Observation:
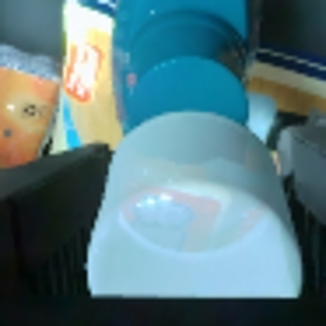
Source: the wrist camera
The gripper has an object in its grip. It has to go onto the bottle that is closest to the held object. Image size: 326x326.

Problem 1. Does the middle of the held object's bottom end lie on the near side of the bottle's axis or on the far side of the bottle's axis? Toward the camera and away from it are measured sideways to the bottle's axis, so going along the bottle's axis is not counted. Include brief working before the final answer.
Leading end at (191, 187), bottle at (188, 114)
Gap along the axis ≈ 20.4 mm
Pushed straight on, it lands at (188, 135)
Its miss has a component of 21.3 px to the far side
Scale that way ≈ 4.16 px/mm
Offset = 21.3 / 4.16 = 5.1 mm
Answer: Far side
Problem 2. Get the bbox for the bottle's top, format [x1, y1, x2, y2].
[128, 58, 249, 166]
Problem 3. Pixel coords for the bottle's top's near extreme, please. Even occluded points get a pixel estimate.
(185, 58)
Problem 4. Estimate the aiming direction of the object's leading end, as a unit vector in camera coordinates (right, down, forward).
[0.08, -0.37, 0.93]
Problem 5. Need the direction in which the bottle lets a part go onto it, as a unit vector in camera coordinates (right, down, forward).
[0.07, -0.37, 0.93]
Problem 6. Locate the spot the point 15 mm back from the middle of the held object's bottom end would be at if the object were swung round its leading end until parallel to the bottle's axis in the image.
(193, 235)
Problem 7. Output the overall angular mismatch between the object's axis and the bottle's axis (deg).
1
